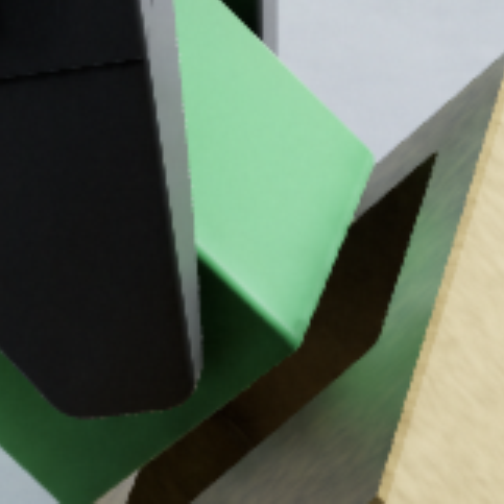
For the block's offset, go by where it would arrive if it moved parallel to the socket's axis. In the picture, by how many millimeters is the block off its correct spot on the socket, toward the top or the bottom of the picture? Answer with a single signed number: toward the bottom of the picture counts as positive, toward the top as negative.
+1 mm

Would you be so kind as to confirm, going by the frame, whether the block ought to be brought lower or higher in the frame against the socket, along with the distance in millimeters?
Higher, 1 mm

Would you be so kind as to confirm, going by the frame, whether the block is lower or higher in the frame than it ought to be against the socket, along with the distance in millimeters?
Lower, 1 mm

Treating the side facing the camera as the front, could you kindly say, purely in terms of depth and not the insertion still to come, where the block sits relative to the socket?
Behind it

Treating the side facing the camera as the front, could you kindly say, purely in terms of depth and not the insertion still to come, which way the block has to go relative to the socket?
Toward the front

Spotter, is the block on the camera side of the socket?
No
